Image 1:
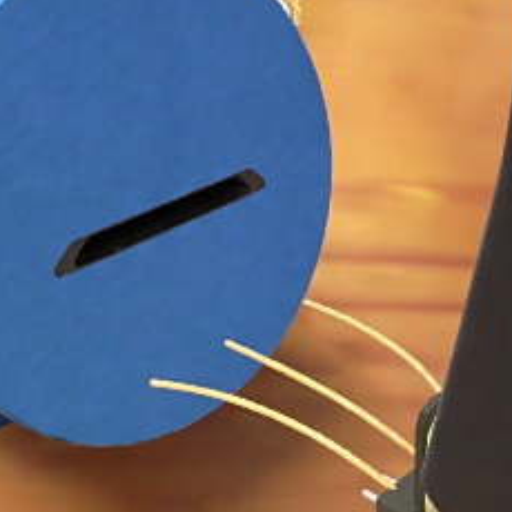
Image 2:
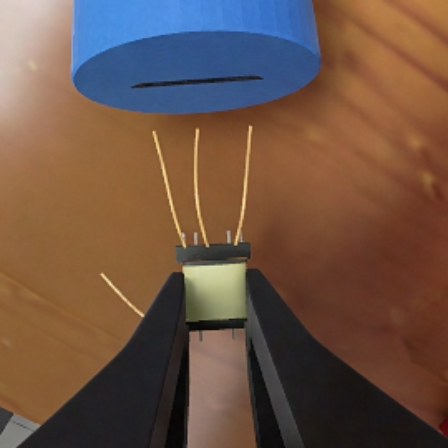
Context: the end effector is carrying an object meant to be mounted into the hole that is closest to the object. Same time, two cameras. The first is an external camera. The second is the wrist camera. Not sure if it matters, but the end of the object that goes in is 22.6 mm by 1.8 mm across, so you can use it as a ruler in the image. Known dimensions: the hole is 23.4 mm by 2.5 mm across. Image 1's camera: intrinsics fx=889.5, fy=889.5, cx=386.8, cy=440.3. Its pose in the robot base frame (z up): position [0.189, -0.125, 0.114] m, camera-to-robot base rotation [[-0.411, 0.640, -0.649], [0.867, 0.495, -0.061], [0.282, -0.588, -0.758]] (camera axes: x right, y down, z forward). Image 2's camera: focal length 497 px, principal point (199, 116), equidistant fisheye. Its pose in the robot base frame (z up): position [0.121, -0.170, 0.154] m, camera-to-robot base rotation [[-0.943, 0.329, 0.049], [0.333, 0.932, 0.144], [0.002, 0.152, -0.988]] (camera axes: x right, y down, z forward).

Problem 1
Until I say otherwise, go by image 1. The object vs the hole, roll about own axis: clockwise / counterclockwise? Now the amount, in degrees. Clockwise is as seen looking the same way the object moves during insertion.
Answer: 1° clockwise

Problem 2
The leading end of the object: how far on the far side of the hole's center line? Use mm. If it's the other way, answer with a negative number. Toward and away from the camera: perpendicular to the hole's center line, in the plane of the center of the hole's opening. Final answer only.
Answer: 7.9

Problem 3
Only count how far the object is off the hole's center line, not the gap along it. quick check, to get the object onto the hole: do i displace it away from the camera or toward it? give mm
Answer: toward the camera, 7.9 mm

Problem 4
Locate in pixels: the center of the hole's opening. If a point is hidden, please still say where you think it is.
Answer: (168, 216)

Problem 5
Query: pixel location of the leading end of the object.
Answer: (233, 338)

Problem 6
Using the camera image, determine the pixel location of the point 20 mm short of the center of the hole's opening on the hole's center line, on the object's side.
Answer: (310, 267)

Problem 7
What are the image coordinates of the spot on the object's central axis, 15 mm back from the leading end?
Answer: (337, 386)

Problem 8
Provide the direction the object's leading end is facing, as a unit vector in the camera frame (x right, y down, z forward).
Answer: [-0.77, -0.38, 0.51]

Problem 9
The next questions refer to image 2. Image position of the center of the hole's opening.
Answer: (197, 81)

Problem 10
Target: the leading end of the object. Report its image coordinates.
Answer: (202, 128)

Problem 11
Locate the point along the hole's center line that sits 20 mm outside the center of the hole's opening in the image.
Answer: (203, 177)

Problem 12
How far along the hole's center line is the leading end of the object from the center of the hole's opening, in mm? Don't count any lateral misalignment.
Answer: 7.1 mm

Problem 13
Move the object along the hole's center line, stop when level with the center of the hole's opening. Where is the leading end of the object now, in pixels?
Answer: (200, 98)

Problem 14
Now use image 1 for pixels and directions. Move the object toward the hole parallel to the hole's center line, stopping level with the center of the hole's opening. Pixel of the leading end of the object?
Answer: (189, 318)
